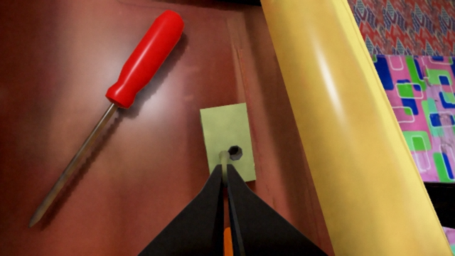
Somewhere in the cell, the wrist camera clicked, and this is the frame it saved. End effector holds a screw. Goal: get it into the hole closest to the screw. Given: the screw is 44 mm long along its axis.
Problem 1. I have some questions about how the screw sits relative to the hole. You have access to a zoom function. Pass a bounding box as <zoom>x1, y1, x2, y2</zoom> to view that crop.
<zoom>170, 120, 270, 220</zoom>
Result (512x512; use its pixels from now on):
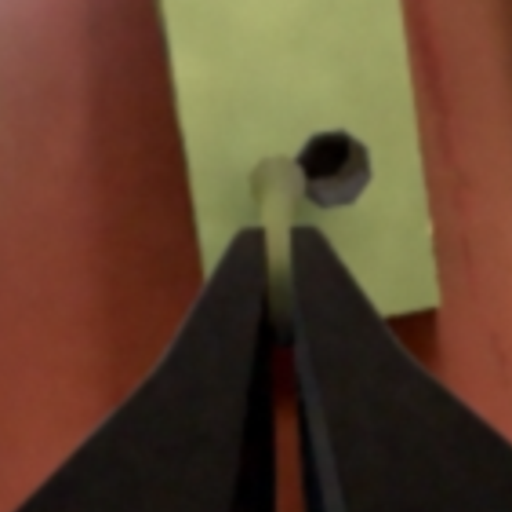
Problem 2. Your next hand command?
Swing the screw's tail end 4.4 degrees right and 8.7 degrees up in the image, pivoting on its leading end. Shift the screw 8 mm right and 1 mm up in the image. Then push it straight in.
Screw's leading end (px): (277, 179)
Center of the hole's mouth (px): (332, 169)
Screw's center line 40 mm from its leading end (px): (281, 325)
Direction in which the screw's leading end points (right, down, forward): [-0.03, -0.23, 0.97]
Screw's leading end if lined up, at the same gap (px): (333, 170)
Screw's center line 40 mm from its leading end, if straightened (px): (312, 266)
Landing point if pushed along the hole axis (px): (276, 178)
